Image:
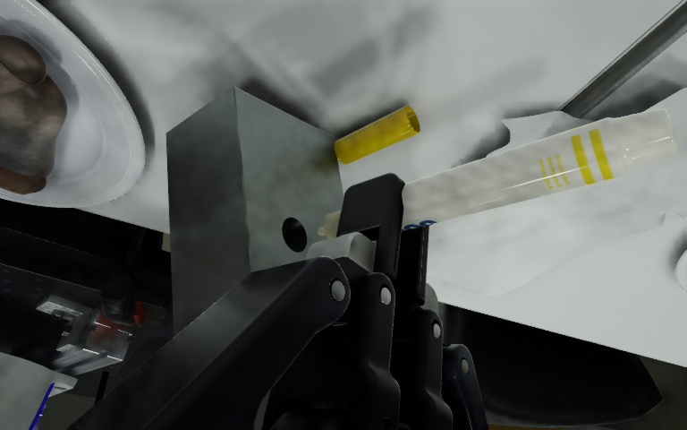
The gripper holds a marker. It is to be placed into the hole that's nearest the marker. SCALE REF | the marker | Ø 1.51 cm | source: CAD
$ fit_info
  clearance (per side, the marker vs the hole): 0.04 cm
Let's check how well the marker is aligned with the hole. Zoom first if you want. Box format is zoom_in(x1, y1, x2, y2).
zoom_in(180, 120, 410, 350)
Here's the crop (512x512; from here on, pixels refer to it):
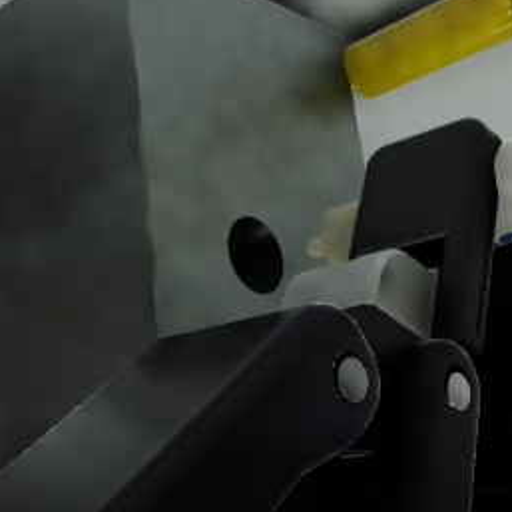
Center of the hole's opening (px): (256, 255)
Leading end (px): (308, 250)
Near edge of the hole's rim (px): (231, 264)
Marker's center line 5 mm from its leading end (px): (329, 244)
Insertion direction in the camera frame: [-0.80, 0.30, 0.52]
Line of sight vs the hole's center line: 51.2°
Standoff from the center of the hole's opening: 19 mm
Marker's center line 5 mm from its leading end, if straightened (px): (330, 242)
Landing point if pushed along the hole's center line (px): (231, 278)
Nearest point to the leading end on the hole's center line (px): (331, 226)
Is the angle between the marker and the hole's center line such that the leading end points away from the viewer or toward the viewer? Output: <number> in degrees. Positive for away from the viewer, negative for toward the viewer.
4.7
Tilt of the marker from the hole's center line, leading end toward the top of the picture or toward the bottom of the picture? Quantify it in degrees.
Up, 3.0°
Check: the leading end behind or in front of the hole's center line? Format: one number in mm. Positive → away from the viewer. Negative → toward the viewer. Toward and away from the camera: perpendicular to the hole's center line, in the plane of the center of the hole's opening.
-9
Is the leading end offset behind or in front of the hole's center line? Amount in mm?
In front, 9 mm
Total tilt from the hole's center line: 5.5°
